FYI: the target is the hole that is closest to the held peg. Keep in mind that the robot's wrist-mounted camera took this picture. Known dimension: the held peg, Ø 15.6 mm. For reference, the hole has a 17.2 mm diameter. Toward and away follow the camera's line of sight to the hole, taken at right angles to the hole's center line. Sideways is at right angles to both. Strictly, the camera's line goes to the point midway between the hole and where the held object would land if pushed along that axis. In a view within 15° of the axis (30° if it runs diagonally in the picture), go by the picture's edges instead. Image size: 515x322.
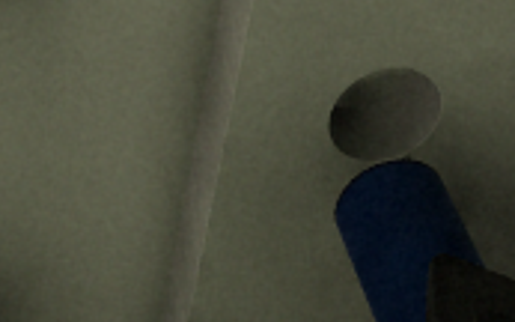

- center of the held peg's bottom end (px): (388, 201)
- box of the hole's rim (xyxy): [329, 69, 441, 161]
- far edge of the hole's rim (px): (402, 155)
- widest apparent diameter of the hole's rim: 116 px
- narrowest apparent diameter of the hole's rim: 85 px
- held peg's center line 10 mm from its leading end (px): (410, 250)
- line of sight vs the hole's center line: 42°
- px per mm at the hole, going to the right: 6.7
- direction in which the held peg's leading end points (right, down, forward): [-0.25, -0.65, 0.72]
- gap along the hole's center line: 21 mm
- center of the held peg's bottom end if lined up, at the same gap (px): (428, 210)
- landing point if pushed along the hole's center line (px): (347, 107)

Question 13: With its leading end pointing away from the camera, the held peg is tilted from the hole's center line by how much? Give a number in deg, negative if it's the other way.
0

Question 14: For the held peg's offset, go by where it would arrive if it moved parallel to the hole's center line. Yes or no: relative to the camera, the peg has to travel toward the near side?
No

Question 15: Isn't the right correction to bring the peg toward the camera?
No
